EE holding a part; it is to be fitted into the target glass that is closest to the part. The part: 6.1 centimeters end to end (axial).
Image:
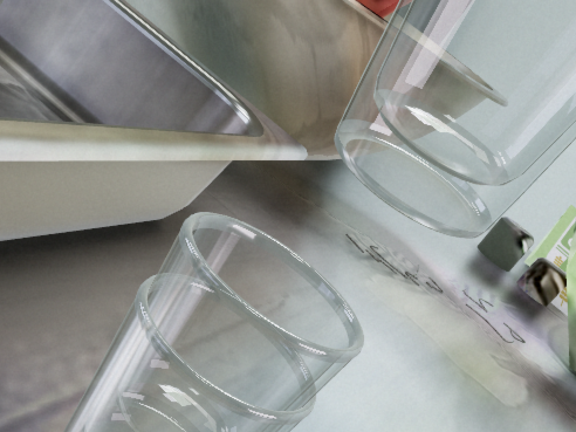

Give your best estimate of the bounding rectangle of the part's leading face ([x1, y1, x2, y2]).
[331, 131, 482, 242]
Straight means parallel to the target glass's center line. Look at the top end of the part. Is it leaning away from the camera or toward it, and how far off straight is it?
Toward the camera, 9.8 degrees
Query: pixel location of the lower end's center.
(408, 184)
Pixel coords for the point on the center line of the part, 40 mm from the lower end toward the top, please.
(516, 27)
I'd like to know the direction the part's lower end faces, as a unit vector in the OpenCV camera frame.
[-0.47, 0.74, 0.48]
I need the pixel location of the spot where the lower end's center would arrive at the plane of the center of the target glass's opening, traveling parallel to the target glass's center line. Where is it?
(314, 304)
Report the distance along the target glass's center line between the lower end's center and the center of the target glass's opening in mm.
36.4 mm
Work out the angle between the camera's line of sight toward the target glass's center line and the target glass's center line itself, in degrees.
70.8 degrees
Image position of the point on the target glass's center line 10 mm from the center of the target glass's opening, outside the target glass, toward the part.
(302, 246)
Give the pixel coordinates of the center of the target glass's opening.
(278, 278)
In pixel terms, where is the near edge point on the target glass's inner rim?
(253, 306)
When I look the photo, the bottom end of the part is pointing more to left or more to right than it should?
right
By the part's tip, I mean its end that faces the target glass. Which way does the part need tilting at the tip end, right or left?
Left
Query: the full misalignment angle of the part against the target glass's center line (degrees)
10.4 degrees
